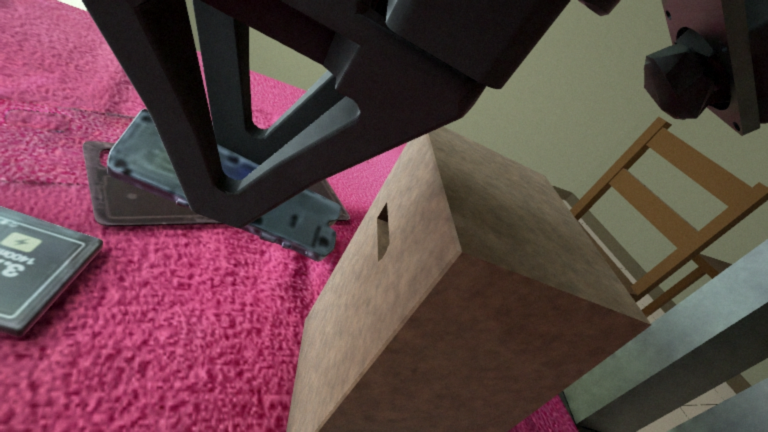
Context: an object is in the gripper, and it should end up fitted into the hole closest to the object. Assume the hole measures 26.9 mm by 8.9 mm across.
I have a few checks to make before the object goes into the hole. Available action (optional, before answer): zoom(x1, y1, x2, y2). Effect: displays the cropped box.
zoom(80, 0, 500, 420)
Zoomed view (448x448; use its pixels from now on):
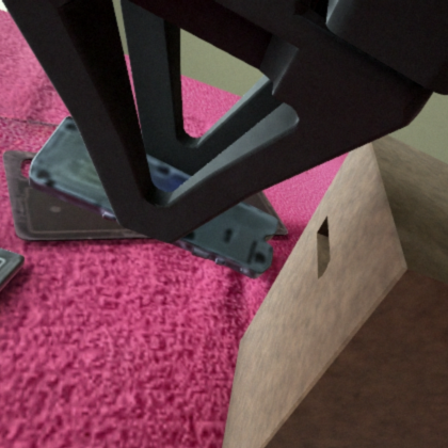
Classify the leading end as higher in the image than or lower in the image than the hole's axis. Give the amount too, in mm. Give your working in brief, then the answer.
Leading end at (273, 250), hole at (323, 246)
Gap along the axis ≈ 17.2 mm
Pushed straight in, it lands at (323, 268)
Its miss has a component of 20.8 px down in the image
Scale that way ≈ 3.03 px/mm
Offset = 20.8 / 3.03 = 6.9 mm
Final answer: 6.9 mm lower
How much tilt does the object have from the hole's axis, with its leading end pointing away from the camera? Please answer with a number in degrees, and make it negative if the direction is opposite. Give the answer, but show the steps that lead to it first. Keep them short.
If it were straight, the object would be seen about 79° from end-on
It's seen about 75° from end-on
Its rear end leans 79 - 75 = 4° closer to the camera, so its leading end points farther from the camera
Final answer: 4
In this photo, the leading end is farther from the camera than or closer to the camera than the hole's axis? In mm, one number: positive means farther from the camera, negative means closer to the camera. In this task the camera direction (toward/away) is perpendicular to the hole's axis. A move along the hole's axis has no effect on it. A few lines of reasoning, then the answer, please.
Leading end at (273, 250), hole at (323, 246)
Gap along the axis ≈ 17.2 mm
Pushed straight in, it lands at (323, 268)
Its miss has a component of 7.8 px closer to the camera
Scale that way ≈ 0.91 px/mm
Offset = 7.8 / 0.91 = 8.6 mm
Final answer: -8.6
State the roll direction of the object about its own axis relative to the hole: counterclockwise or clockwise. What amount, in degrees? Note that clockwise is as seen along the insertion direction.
22° clockwise
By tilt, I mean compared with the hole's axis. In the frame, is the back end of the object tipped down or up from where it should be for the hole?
up
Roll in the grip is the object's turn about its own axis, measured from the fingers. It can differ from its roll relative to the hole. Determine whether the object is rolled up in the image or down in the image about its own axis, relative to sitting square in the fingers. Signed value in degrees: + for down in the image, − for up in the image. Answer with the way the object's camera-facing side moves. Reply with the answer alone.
14
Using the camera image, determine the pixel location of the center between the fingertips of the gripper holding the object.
(161, 204)
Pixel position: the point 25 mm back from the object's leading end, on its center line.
(196, 216)
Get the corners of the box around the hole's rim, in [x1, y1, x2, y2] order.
[316, 214, 330, 282]
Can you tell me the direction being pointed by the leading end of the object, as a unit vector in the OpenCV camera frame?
[0.84, 0.41, 0.35]
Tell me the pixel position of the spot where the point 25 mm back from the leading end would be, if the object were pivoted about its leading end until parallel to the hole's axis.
(193, 222)
